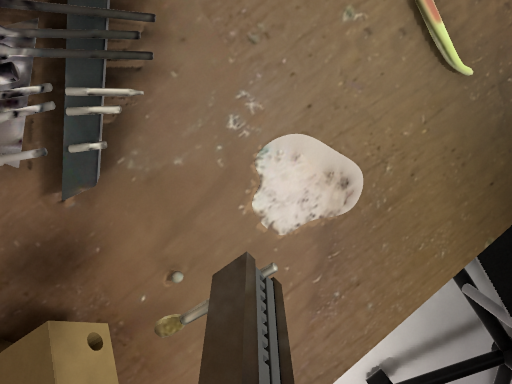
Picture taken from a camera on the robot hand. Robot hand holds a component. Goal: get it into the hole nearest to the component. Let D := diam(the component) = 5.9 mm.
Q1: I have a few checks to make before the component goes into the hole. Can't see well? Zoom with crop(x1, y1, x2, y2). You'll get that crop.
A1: crop(70, 184, 270, 384)
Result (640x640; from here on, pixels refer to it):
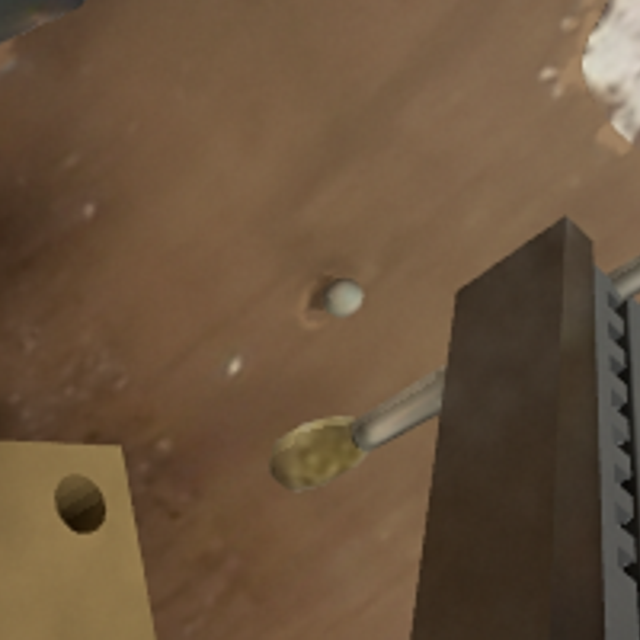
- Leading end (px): [279, 473]
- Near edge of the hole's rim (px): [58, 516]
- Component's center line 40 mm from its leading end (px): [603, 284]
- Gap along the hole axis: 0.033 m
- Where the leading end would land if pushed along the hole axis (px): [56, 602]

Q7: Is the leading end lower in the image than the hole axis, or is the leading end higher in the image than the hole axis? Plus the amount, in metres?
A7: Lower, 0.007 m

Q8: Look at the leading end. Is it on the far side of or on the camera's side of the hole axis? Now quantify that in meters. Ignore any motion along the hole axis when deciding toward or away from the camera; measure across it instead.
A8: Camera's side, 0.009 m
